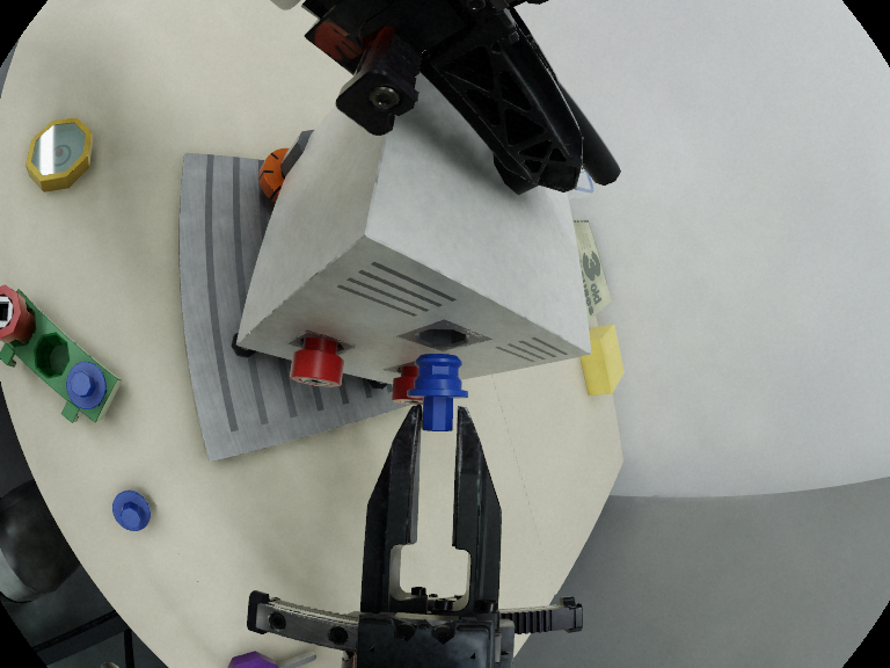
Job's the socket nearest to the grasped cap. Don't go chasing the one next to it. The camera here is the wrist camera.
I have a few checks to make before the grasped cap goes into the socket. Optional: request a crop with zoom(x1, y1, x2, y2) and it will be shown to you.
zoom(360, 280, 520, 440)
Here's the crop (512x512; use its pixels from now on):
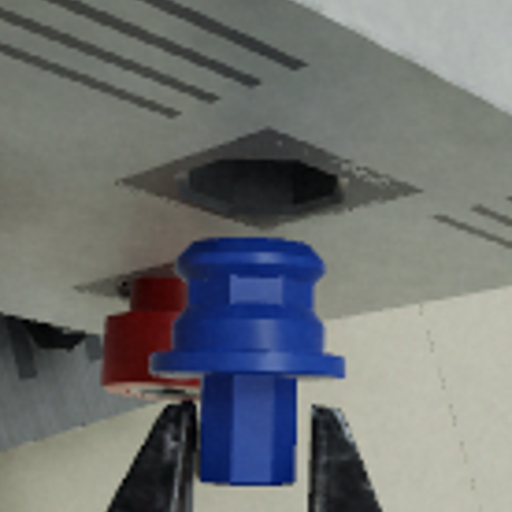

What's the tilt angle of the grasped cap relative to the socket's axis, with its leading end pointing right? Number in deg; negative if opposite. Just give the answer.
-1

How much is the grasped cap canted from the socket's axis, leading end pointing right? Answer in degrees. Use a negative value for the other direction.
-1

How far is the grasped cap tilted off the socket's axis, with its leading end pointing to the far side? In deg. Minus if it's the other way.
-7

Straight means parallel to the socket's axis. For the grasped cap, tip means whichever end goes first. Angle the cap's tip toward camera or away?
away

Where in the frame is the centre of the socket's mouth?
x=260, y=186

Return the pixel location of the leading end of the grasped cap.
x=250, y=246

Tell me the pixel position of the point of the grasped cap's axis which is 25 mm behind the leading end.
x=246, y=457

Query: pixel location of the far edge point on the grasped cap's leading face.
x=249, y=256

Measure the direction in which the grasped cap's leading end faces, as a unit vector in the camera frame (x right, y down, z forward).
[0.02, -0.98, 0.21]

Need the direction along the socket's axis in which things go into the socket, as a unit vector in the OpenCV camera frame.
[0.03, -0.94, 0.34]

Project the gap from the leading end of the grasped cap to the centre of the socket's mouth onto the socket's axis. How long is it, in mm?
8.3 mm

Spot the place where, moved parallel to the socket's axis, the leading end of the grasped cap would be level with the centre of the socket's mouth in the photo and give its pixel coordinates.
x=253, y=180
